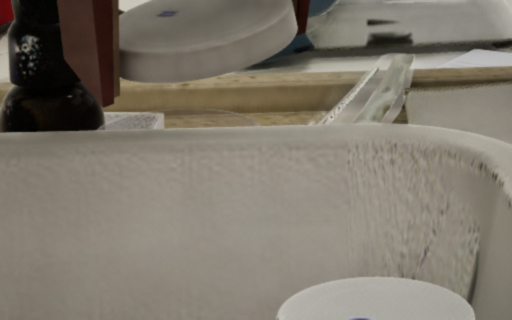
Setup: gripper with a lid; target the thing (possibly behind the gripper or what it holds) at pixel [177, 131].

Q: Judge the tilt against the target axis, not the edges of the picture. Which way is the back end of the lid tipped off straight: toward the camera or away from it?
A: The back end is tipped toward the camera.
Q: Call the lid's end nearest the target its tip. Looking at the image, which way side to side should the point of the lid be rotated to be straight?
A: Left
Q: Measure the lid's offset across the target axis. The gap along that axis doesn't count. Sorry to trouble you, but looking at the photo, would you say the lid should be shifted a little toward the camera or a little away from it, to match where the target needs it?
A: away
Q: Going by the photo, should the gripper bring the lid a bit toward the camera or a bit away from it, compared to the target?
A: A bit away from the camera, 17 mm.
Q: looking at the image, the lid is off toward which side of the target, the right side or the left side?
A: the right side
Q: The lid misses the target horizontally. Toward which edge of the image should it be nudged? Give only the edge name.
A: left
